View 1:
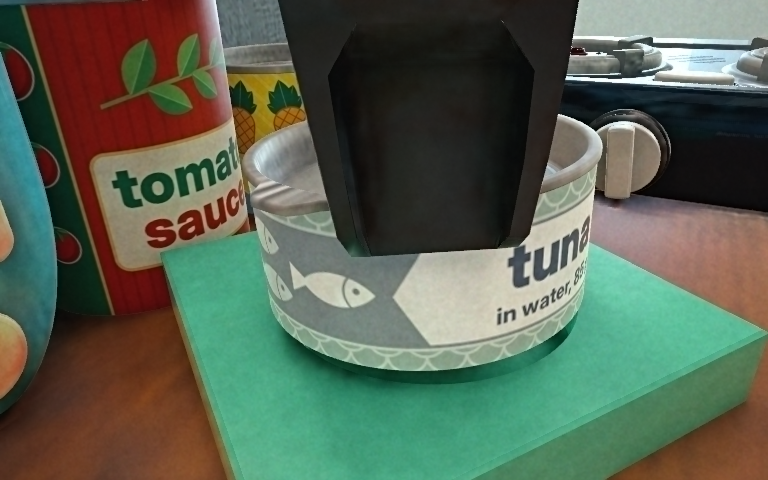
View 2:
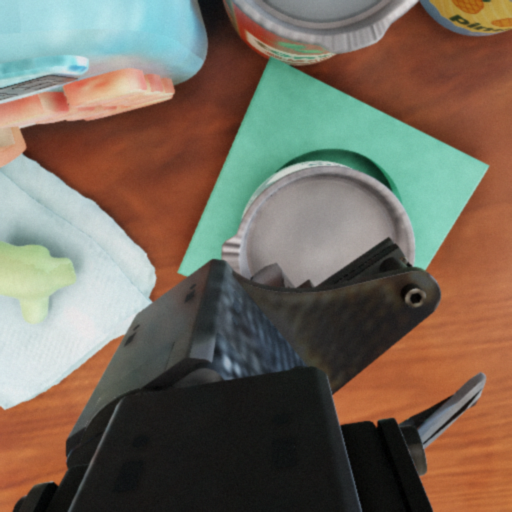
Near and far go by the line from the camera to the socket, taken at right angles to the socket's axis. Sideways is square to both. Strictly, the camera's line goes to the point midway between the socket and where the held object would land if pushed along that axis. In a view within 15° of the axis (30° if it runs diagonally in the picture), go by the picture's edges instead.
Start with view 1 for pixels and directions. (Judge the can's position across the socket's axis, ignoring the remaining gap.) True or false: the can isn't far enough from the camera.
True
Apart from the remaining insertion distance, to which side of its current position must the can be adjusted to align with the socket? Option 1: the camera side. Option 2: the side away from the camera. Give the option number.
2
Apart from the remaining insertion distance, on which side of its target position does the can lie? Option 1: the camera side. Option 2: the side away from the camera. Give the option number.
1
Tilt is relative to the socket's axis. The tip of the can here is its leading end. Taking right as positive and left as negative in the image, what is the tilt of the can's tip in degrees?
2°
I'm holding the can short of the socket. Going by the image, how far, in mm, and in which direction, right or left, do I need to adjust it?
1 mm, right
